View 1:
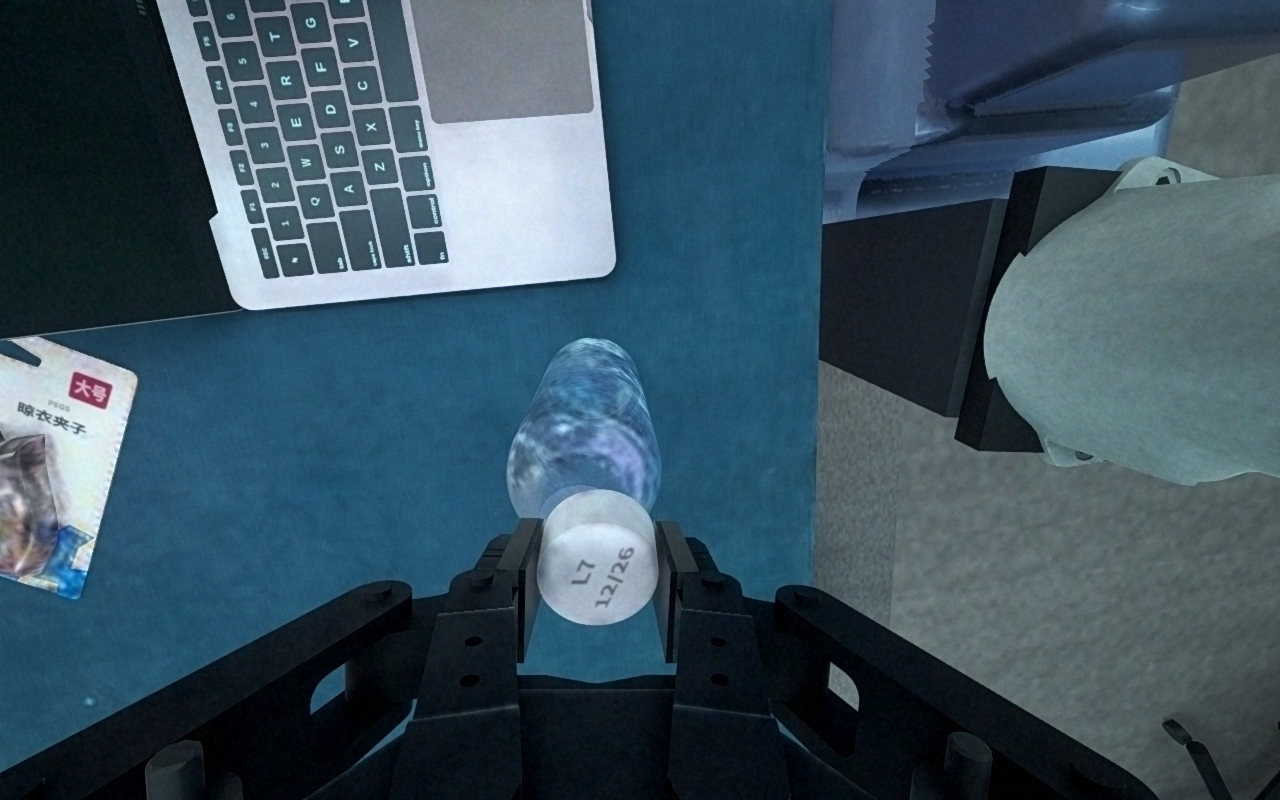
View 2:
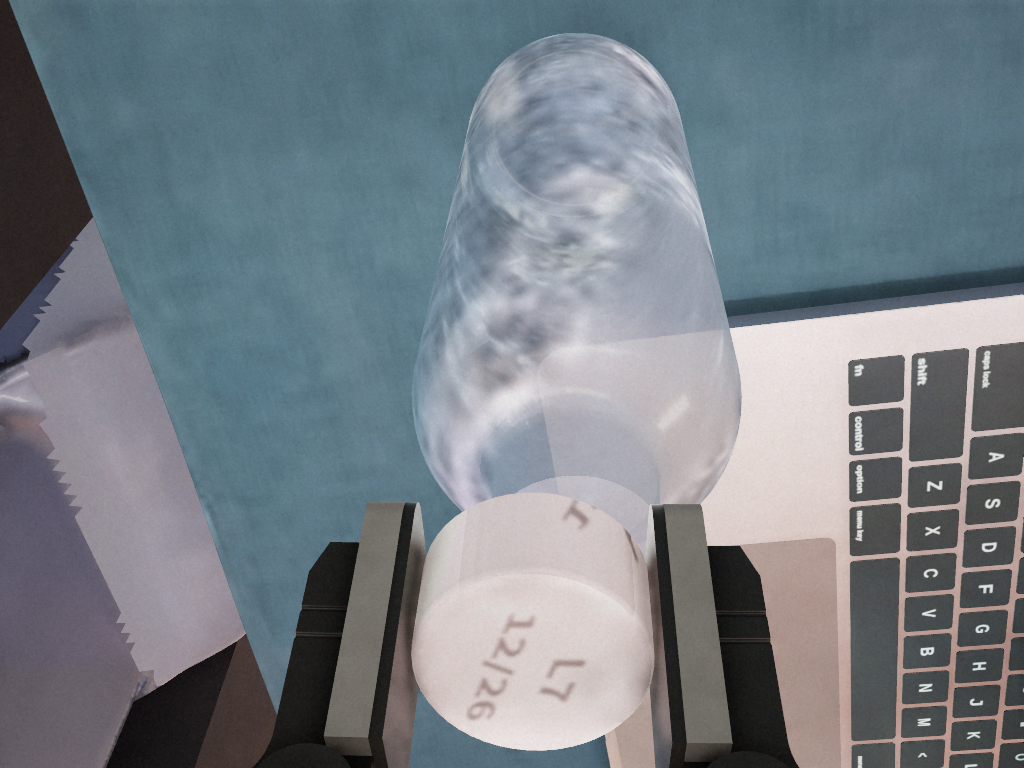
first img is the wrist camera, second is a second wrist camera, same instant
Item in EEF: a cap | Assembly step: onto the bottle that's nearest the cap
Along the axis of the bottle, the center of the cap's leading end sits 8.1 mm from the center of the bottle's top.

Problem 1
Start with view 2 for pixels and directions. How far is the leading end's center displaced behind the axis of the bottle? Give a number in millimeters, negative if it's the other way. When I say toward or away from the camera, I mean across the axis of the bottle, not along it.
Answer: 0

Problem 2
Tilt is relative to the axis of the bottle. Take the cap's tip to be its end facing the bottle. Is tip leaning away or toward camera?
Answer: away

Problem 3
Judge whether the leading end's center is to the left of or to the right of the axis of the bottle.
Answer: left

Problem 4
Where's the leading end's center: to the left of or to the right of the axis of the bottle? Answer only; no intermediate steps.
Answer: left

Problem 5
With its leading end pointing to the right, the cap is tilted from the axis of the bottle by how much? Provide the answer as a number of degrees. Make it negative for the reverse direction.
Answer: 0
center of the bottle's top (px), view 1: (580, 524)
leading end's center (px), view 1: (599, 538)
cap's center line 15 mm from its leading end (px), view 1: (598, 571)
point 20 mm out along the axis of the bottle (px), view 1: (577, 562)
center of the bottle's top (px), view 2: (575, 544)
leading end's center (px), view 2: (535, 583)
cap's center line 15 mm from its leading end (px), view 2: (531, 658)
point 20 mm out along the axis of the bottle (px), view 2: (574, 645)
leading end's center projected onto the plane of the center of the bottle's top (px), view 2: (537, 545)
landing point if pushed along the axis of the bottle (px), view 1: (599, 524)
